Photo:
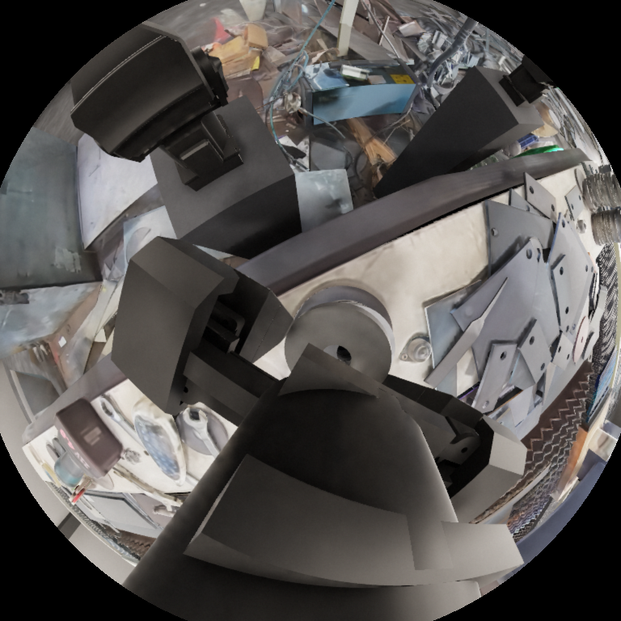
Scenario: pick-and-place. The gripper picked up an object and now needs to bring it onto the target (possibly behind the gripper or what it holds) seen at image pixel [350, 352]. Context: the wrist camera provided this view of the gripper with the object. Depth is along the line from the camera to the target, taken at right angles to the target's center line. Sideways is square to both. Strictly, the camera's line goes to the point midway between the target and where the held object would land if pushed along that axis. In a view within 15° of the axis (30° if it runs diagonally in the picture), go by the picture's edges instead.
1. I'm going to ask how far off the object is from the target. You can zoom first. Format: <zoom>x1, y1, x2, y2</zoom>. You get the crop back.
<zoom>250, 230, 470, 450</zoom>
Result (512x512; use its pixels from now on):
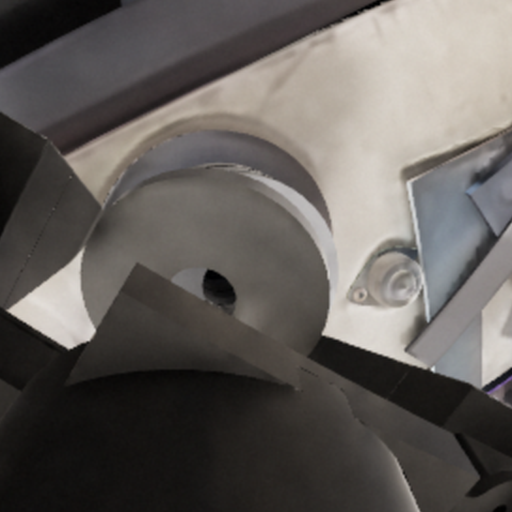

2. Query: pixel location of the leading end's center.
[205, 285]

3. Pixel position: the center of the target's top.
[234, 284]

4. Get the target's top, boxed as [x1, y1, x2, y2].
[122, 174, 338, 381]

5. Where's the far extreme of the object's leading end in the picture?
[252, 375]

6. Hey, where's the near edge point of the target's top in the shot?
[186, 185]

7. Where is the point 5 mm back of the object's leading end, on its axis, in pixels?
[202, 293]

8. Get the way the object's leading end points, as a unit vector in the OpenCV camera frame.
[0.27, -0.33, 0.90]

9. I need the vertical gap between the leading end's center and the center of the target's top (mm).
15.8

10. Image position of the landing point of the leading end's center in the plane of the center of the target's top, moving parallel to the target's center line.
[199, 269]

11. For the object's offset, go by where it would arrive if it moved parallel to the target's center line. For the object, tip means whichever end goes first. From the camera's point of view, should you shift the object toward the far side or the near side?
The far side

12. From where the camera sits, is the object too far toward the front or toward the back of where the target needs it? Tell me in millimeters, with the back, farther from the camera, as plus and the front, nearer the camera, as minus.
-10.2 mm

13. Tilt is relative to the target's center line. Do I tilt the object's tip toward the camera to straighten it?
No.

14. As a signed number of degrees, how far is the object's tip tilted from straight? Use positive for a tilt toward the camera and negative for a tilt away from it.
+3.2°
